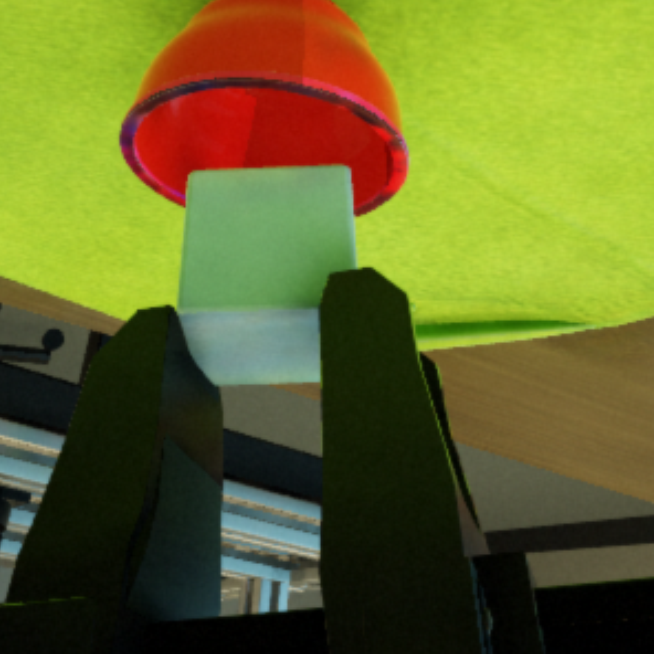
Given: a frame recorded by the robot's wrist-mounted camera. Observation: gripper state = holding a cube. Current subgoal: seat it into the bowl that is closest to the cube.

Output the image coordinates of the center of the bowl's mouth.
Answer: [263, 163]

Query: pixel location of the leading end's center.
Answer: [273, 208]

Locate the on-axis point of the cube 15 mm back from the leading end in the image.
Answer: [273, 294]

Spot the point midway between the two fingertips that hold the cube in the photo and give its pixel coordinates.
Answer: [268, 316]

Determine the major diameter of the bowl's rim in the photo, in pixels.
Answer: 261 px

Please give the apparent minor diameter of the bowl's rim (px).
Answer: 130 px

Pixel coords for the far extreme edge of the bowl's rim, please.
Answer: [257, 221]

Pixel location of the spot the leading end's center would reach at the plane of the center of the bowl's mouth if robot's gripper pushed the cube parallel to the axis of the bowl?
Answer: [278, 165]

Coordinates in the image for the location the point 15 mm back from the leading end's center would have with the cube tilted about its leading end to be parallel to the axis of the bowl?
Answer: [263, 299]

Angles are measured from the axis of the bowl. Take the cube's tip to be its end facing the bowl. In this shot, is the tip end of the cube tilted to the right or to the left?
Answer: It's tilted to the left.

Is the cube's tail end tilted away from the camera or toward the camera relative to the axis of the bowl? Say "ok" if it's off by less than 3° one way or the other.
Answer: toward

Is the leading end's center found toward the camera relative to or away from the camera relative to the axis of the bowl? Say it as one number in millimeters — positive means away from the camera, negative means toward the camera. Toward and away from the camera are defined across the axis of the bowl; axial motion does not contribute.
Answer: 0.2

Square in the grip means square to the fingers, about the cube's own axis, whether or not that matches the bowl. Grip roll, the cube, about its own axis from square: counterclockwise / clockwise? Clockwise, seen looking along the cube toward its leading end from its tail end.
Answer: clockwise
